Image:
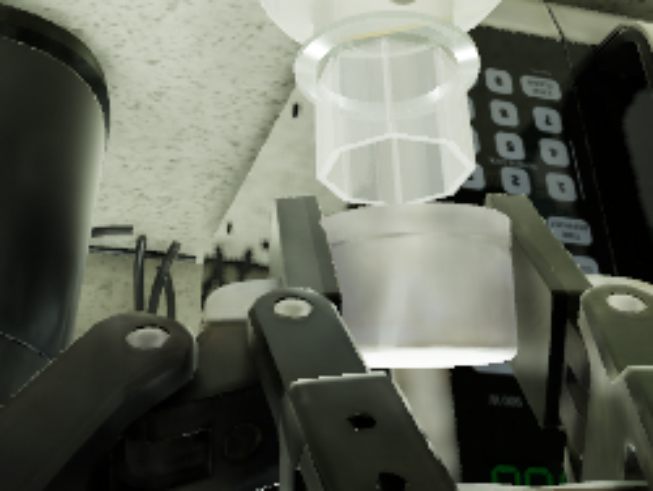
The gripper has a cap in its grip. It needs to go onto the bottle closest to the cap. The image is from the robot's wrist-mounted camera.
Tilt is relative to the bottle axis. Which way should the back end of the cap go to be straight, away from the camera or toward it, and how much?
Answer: Toward the camera, 15 degrees.

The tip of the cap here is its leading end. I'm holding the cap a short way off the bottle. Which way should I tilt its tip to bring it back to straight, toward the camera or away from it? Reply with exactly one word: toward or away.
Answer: away

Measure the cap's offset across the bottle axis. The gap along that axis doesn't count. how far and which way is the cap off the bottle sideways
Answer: 2.0 mm right

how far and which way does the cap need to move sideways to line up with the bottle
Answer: 2.0 mm left

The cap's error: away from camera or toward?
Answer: Away from the camera.

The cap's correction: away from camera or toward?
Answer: Toward the camera.

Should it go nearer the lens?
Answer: Yes

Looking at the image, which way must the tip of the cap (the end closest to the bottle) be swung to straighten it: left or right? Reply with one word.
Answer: left

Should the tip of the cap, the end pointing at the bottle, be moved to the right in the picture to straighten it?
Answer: No

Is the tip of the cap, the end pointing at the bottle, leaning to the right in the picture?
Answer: Yes
